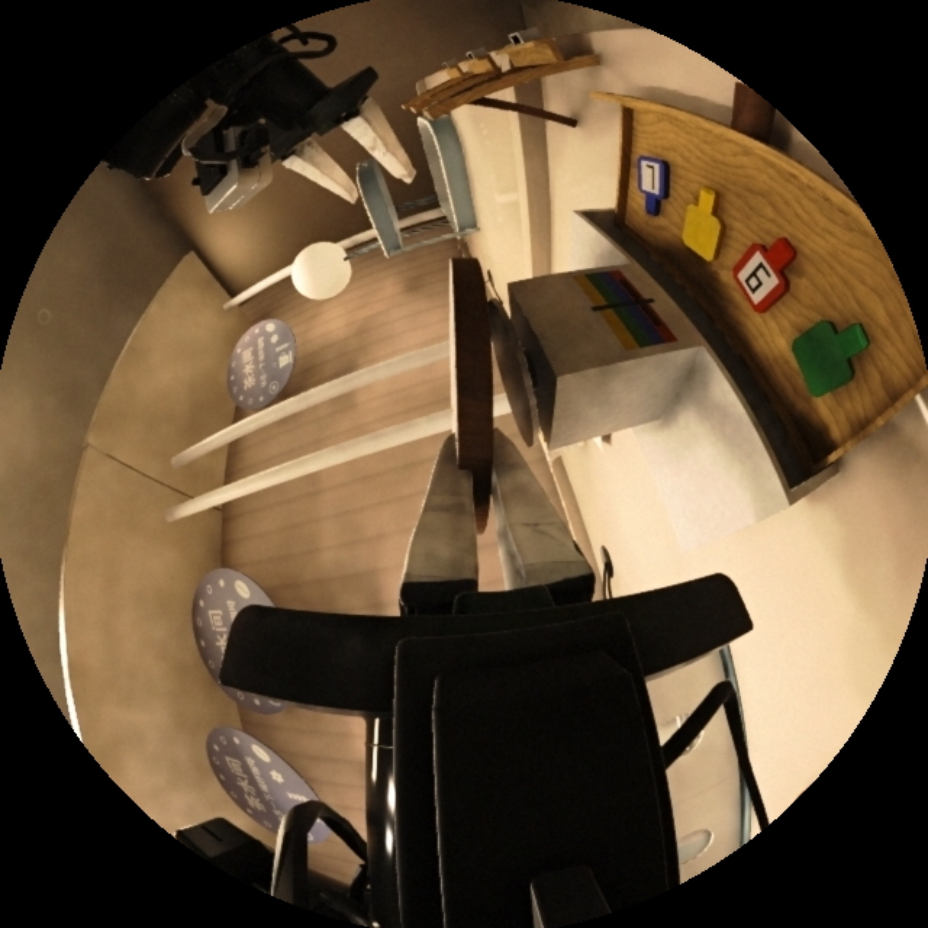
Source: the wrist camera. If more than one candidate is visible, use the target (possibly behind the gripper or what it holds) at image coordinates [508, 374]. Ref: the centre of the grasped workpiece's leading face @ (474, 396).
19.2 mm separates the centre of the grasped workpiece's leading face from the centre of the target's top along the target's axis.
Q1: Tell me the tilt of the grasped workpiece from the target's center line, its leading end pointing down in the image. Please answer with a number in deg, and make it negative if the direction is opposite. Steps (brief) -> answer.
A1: Leading end at (474, 396)
10 mm back along its center line: (454, 396)
If it were straight, that would be at (455, 401)
The difference has a component of 5.0 px up in the image
At about 1.98 px/mm, that's 5.0 / 1.98 = 2.5 mm
Its back end leans asin(2.5 / 10) = 14° that way, so its leading end points down in the image
Answer: +14
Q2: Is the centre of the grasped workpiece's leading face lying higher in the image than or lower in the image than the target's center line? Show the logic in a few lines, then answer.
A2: Leading end at (474, 396), target at (508, 374)
Gap along the axis ≈ 19.2 mm
Pushed straight on, it lands at (511, 386)
Its miss has a component of 12.6 px down in the image
Scale that way ≈ 1.98 px/mm
Offset = 12.6 / 1.98 = 6.4 mm
Answer: lower
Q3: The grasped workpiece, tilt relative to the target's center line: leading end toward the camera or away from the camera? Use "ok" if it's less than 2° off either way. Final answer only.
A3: away
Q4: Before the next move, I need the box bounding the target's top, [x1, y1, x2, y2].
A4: [486, 299, 532, 448]
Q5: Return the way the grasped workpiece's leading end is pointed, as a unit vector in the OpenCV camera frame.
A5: [1.00, -0.03, 0.04]
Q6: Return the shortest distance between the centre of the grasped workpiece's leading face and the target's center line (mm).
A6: 6.4
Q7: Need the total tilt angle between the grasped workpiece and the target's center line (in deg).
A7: 15
